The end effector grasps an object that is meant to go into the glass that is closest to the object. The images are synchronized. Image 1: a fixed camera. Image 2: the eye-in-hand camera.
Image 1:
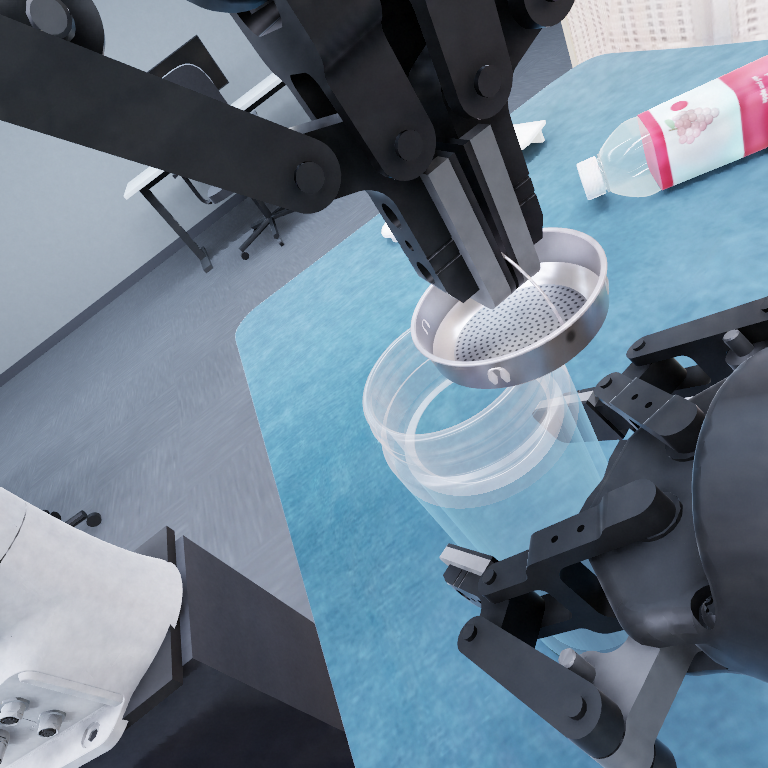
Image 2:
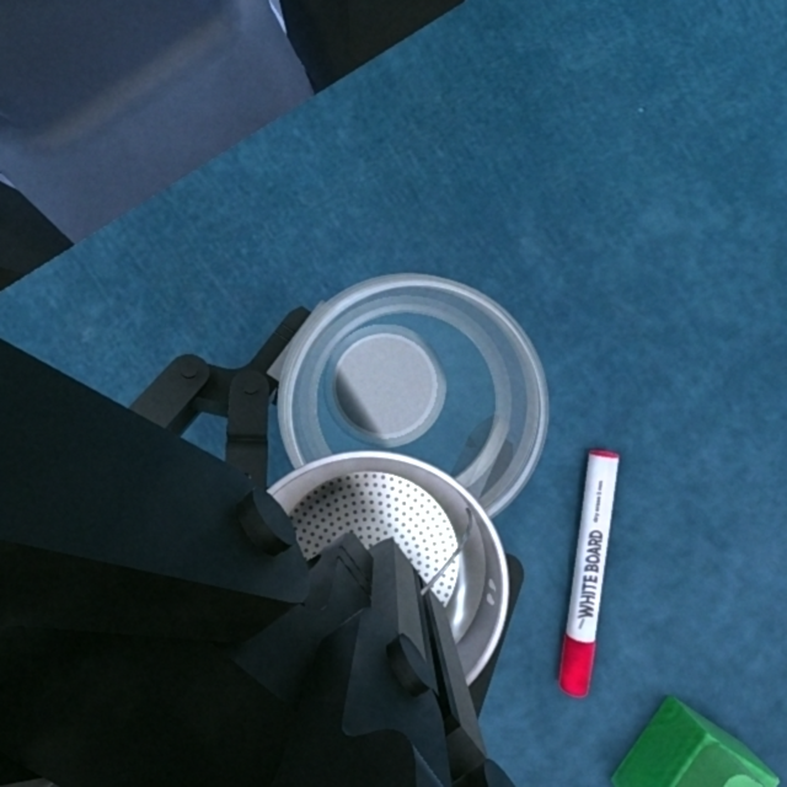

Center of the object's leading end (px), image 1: (518, 331)
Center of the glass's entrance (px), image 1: (441, 364)
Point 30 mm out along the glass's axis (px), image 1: (397, 295)
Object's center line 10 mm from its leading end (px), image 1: (506, 304)
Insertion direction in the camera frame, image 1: [0.49, 0.65, 0.58]
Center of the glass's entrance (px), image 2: (417, 411)
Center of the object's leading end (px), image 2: (367, 562)
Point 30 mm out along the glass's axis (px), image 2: (436, 424)
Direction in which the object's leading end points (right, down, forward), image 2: [-0.06, -0.06, 1.00]
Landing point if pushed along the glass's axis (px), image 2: (366, 541)
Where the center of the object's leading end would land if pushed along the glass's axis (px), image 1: (534, 364)
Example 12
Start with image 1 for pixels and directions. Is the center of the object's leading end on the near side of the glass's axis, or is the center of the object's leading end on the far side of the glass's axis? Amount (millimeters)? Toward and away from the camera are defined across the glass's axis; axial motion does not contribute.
Near side, 21.1 mm
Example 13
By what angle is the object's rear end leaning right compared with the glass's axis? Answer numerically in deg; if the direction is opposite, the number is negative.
1
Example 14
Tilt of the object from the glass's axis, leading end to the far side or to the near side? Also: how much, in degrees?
Far side, 1°
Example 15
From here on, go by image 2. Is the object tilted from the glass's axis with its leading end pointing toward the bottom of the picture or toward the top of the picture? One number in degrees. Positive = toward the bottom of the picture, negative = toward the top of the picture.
-1
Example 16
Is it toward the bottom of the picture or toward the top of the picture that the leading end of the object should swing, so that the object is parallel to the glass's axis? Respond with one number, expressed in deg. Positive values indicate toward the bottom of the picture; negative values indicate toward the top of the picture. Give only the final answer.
1
